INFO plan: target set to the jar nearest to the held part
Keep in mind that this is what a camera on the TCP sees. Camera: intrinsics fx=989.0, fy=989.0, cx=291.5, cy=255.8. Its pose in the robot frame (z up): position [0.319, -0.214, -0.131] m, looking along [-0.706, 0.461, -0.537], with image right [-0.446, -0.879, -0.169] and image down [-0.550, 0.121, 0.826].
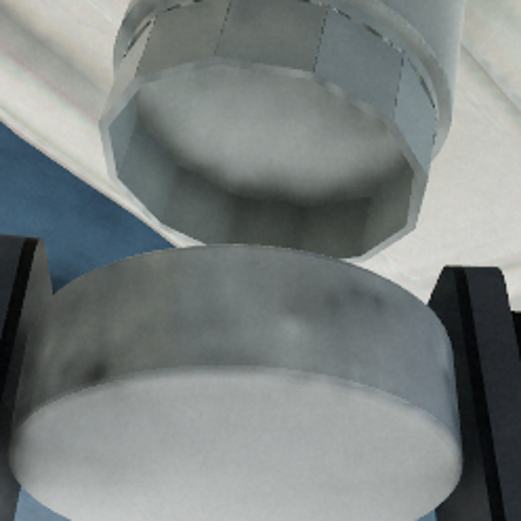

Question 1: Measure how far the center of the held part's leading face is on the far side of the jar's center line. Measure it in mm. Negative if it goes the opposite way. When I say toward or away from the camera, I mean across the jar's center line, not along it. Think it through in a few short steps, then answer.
Leading end at (241, 362), jar at (260, 178)
Gap along the axis ≈ 28.2 mm
Pushed straight on, it lands at (279, 189)
Its miss has a component of 6.7 px further from the camera
Scale that way ≈ 4.14 px/mm
Offset = 6.7 / 4.14 = 1.6 mm
=> 1.6

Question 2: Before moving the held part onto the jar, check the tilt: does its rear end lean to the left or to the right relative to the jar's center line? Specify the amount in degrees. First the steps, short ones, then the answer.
Leading end at (241, 362)
10 mm back along its center line: (238, 434)
If it were straight, that would be at (225, 434)
The difference has a component of 12.6 px to the right
At about 8.12 px/mm, that's 12.6 / 8.12 = 1.6 mm
Its rear end leans asin(1.6 / 10) = 9° that way, so its leading end points to the left
=> 9 degrees right

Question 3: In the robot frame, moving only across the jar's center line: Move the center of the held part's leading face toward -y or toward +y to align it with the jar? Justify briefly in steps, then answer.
Move to the right ≈ -3.0 mm, along [-0.58, -0.81, 0.00]
Move further from the camera ≈ -1.6 mm, along [-0.81, 0.58, 0.00]
y: -3.0 × -0.81 + -1.6 × 0.58 = 1.5 mm
=> +y

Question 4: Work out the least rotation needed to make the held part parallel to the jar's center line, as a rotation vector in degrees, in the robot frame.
[-9, 3, 0]

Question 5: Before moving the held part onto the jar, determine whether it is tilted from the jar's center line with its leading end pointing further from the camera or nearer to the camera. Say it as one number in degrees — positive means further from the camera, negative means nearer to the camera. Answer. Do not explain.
3

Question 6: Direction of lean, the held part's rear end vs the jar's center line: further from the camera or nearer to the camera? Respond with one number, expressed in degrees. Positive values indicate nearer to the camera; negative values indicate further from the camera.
3

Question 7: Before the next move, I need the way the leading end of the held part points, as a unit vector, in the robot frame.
[0.05, 0.16, -0.99]

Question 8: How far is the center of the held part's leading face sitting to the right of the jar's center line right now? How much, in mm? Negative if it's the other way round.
3.0

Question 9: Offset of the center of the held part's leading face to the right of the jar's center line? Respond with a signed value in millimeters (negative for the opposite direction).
3.0

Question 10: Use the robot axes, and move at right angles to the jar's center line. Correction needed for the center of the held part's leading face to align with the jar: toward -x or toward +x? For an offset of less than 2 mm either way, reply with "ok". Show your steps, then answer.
Move to the right ≈ -3.0 mm, along [-0.58, -0.81, 0.00]
Move further from the camera ≈ -1.6 mm, along [-0.81, 0.58, 0.00]
x: -3.0 × -0.58 + -1.6 × -0.81 = 3.0 mm
=> +x

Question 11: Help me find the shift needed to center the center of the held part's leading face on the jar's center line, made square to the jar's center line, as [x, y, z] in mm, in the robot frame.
[3.1, 1.5, 0.0]
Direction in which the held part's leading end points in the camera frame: [0.01, -0.82, 0.57]
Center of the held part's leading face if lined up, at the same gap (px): (219, 352)
